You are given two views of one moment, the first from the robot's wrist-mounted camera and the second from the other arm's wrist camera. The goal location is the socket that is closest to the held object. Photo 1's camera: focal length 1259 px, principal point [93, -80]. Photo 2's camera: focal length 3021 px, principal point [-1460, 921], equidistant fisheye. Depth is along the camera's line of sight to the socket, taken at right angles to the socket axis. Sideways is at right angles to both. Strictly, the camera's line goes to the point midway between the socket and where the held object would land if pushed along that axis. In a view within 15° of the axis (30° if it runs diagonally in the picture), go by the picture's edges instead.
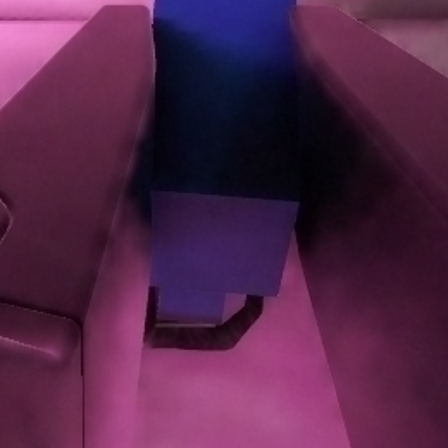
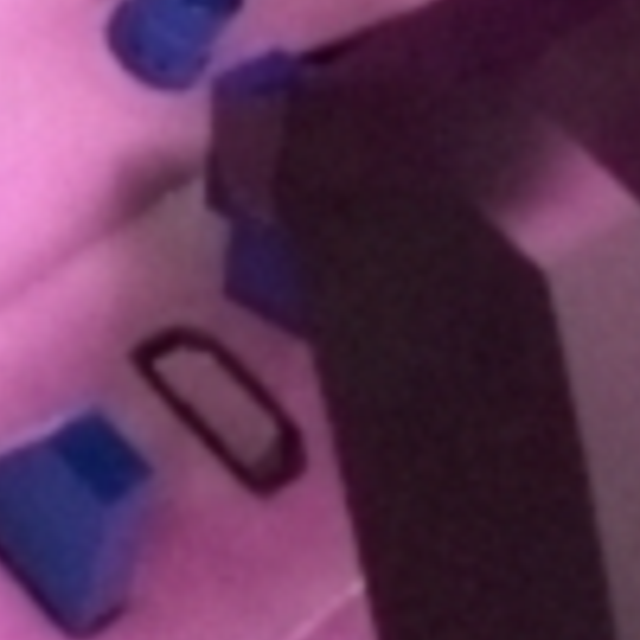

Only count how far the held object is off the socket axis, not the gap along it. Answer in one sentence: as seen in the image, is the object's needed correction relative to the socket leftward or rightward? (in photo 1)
Its needed correction is rightward.
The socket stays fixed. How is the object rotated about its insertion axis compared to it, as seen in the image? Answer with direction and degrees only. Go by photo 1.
clockwise 5 degrees
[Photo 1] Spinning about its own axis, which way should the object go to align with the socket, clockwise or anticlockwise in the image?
It should go anticlockwise.
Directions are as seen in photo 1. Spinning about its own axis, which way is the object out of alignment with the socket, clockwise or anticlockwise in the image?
It's out clockwise.
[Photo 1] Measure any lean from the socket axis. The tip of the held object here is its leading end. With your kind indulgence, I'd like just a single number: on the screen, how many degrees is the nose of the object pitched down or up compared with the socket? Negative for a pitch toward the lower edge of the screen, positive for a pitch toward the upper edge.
-27°
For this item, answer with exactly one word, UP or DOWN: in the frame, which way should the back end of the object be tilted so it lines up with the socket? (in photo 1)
DOWN
